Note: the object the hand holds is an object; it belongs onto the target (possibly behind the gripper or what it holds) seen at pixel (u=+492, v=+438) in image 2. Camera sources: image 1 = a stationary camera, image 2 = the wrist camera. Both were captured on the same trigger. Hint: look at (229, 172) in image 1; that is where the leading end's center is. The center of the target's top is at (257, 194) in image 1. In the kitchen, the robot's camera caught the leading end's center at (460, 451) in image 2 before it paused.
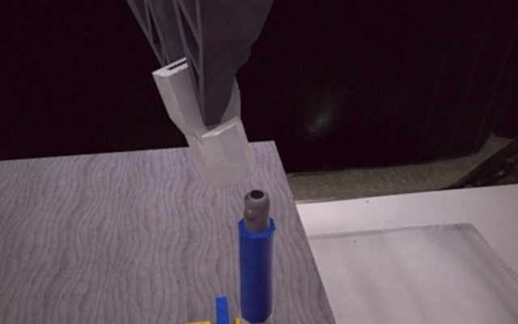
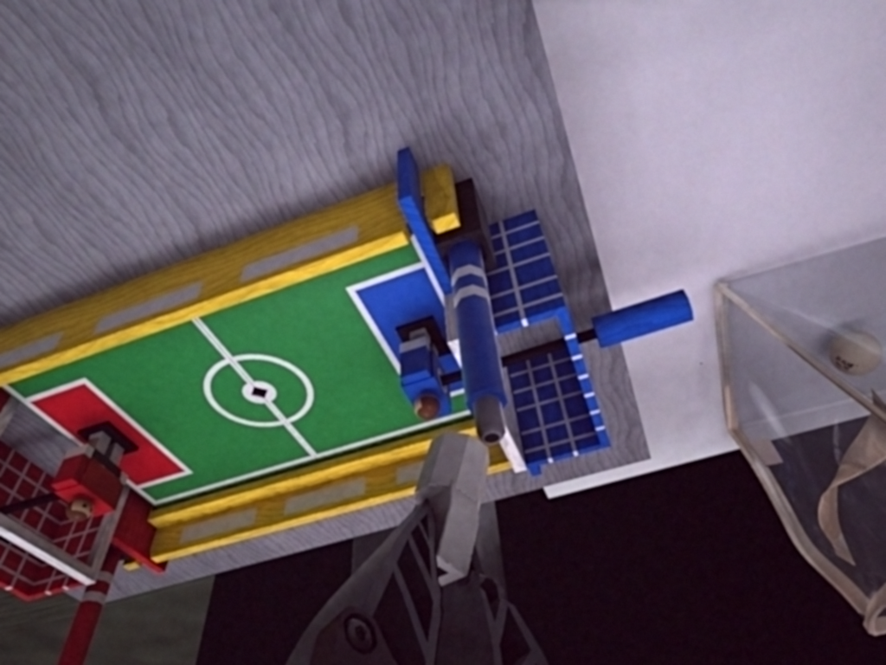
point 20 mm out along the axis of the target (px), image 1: (257, 141)
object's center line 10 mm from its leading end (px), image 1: (219, 146)
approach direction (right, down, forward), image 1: [-0.01, 0.82, 0.57]
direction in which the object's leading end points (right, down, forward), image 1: [0.26, 0.84, 0.48]
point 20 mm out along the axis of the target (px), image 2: (500, 498)
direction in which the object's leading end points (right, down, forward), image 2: [0.23, -0.63, 0.74]
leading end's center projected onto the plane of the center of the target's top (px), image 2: (458, 435)
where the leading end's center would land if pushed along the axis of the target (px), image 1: (229, 186)

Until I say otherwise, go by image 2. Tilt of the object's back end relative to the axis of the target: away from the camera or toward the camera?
toward

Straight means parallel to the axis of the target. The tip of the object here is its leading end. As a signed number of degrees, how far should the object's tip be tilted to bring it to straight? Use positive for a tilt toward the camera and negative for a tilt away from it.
+4°

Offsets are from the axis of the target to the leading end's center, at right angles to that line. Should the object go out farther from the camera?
Yes

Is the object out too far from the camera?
No

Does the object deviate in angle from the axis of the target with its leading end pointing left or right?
right

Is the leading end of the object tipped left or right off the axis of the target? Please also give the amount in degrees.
16° right

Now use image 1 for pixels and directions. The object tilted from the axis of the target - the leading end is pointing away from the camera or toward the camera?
toward
